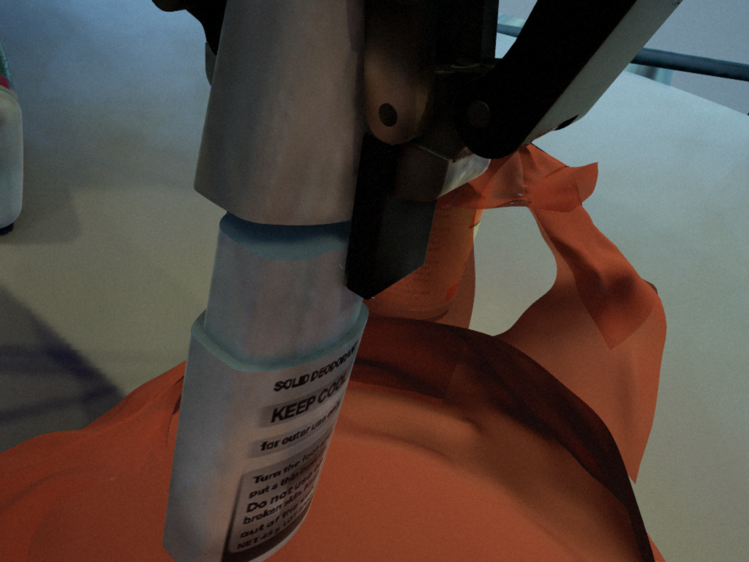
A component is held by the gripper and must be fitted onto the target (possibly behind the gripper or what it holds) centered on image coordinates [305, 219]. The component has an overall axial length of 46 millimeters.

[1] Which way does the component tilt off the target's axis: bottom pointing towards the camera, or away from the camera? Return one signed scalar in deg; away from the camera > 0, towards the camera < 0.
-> -6

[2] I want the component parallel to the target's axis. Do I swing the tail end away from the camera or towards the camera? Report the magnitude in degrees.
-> Towards, 6 degrees
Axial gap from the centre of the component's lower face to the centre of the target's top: 6 mm
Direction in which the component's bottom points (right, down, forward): [-0.26, 0.87, 0.42]
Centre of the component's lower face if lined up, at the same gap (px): [310, 196]
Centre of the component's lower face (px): [295, 191]
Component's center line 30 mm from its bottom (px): [327, 52]

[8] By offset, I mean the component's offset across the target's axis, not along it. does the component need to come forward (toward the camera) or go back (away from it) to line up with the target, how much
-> forward, 1 mm
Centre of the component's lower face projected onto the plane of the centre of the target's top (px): [290, 214]
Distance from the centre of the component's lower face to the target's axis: 4 mm
